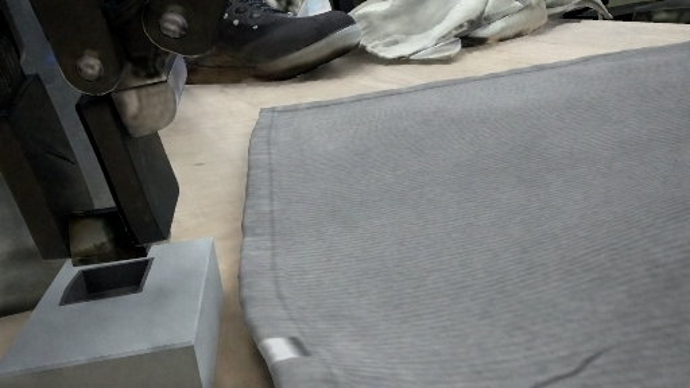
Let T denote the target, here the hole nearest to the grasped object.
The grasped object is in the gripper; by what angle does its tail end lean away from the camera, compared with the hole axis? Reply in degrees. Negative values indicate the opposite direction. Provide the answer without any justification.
0

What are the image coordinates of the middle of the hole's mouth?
(107, 280)

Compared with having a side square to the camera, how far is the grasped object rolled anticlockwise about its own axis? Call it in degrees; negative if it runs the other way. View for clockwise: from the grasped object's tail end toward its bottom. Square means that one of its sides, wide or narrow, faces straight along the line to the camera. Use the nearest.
-15

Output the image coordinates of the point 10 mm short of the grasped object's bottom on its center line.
(109, 207)

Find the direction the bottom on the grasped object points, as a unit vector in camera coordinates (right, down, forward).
[0.12, 0.95, 0.28]

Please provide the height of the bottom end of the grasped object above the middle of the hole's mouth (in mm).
13 mm

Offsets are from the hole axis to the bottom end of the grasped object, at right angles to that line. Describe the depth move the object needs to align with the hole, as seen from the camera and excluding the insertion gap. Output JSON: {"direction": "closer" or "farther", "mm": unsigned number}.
{"direction": "farther", "mm": 15}

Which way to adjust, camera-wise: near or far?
Far.

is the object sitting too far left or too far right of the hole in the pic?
too far right

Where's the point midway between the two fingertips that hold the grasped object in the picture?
(115, 226)

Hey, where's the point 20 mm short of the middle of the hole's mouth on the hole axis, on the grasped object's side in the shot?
(89, 206)

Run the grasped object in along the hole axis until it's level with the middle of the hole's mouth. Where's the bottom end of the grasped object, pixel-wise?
(129, 296)

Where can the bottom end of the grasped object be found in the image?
(117, 247)

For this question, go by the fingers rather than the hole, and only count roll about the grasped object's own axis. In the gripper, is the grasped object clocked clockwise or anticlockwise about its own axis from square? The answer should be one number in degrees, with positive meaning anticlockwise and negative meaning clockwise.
6
